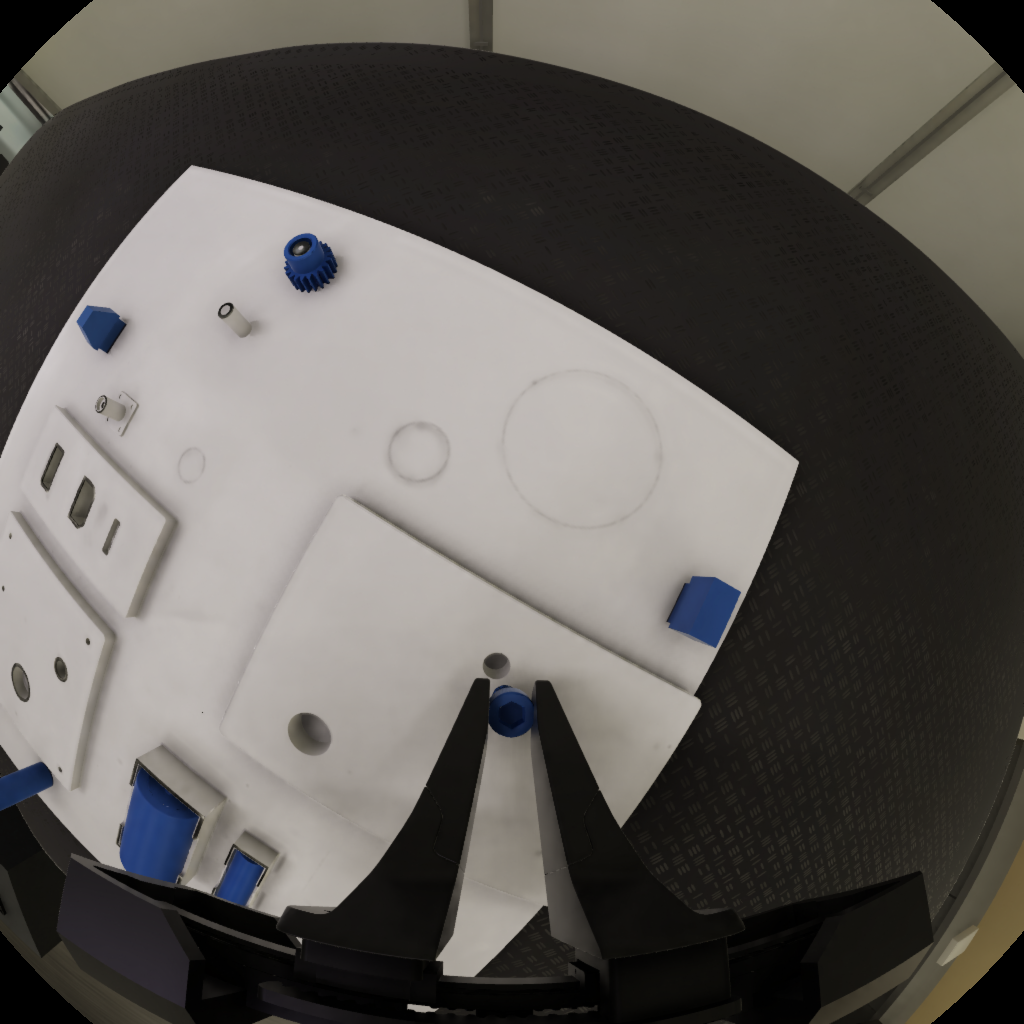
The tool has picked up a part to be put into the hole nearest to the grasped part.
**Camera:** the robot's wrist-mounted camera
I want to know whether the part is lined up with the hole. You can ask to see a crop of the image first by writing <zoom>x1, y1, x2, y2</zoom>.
<zoom>420, 590, 560, 730</zoom>
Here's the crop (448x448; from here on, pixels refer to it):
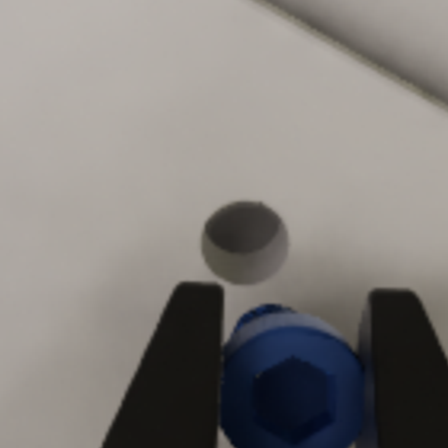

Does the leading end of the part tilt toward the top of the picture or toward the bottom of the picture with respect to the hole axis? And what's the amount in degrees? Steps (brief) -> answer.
Leading end at [270, 342]
20 mm back along its center line: [286, 381]
If it were straight, that would be at [281, 406]
The difference has a component of 24.6 px toward the top of the picture
At about 10.51 px/mm, that's 24.6 / 10.51 = 2.3 mm
Its rear end leans asin(2.3 / 20) = 7° that way, so its leading end points toward the bottom of the picture
Answer: Down, 7°

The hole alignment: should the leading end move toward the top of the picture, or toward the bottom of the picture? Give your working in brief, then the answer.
Leading end at [270, 342], hole at [245, 243]
Gap along the axis ≈ 5.9 mm
Pushed straight in, it lands at [268, 326]
Its miss has a component of 83.3 px toward the bottom of the picture
Scale that way ≈ 9.11 px/mm
Offset = 83.3 / 9.11 = 9.1 mm
Answer: Up

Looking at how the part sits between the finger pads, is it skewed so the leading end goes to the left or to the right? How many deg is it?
Left, 2°

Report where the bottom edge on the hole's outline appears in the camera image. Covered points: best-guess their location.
[245, 285]

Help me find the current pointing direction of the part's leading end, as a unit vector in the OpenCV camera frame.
[-0.08, 0.23, 0.97]

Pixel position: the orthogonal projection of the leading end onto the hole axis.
[247, 256]
